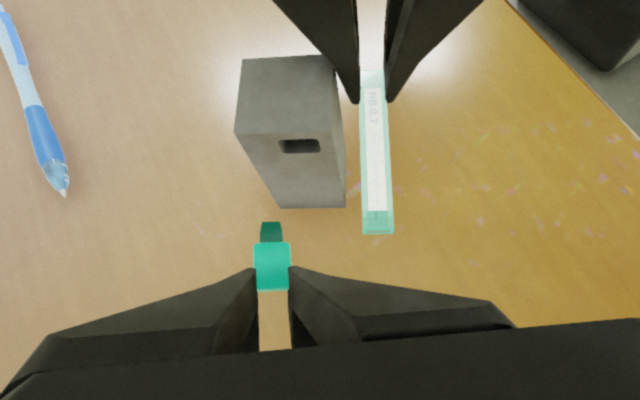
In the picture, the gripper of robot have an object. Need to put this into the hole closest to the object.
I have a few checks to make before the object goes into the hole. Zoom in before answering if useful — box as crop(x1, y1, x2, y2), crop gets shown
crop(110, 100, 370, 360)
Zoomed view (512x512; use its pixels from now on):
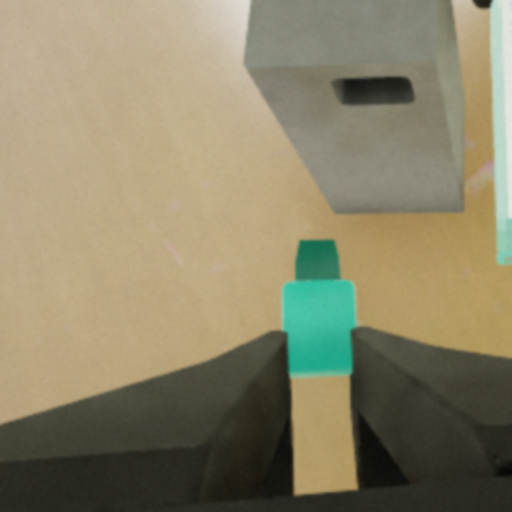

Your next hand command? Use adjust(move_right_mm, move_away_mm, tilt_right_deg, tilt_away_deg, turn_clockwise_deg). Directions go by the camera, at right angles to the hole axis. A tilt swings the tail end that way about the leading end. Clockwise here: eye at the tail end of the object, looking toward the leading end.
adjust(7.3, 2.6, -6, 1, -13)

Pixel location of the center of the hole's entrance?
(373, 91)

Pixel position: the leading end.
(316, 242)

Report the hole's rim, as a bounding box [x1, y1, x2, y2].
[328, 76, 416, 105]

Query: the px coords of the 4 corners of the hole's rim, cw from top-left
(328, 79), (409, 76), (416, 103), (340, 105)

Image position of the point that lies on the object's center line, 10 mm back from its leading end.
(318, 307)

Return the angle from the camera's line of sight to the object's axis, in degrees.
71 degrees

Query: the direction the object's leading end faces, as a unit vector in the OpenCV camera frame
[-0.07, -0.93, 0.37]

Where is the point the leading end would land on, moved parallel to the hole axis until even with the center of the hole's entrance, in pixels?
(329, 80)

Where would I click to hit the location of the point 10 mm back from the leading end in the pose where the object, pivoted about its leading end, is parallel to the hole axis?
(311, 308)
